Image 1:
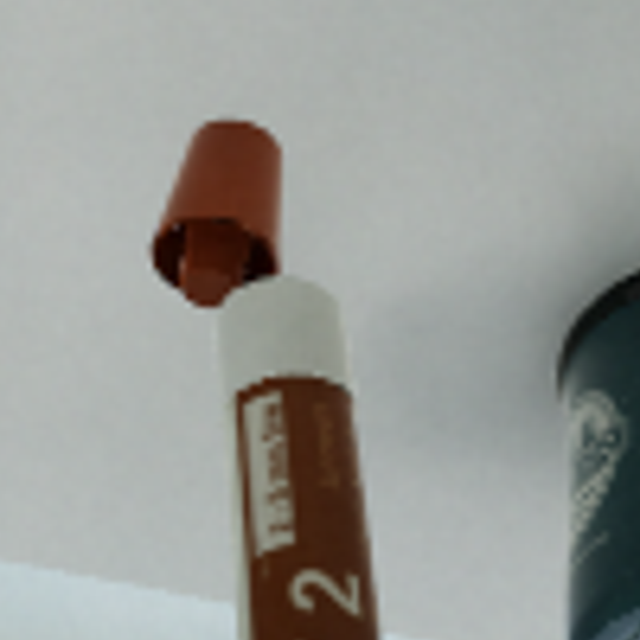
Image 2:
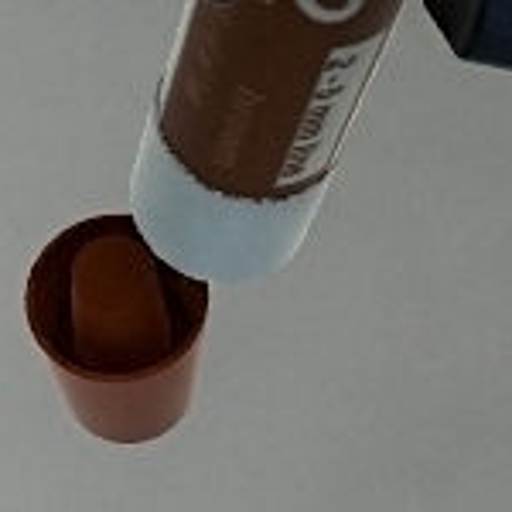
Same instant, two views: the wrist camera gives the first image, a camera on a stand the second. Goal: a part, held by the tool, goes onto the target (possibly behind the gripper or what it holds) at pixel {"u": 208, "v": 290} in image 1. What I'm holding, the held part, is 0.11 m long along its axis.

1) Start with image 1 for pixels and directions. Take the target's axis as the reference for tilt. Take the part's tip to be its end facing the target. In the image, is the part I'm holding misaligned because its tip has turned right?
No
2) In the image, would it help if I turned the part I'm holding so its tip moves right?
Yes
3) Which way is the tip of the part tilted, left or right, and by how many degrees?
Left, 11.4 degrees
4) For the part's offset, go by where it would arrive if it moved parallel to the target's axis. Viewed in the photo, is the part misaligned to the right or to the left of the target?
Right
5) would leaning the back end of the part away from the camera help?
yes
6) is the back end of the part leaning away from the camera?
no
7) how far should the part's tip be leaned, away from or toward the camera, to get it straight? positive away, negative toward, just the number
-2.5°
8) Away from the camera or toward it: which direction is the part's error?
Toward the camera.
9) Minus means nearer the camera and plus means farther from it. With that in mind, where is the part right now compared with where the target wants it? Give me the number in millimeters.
-5 mm
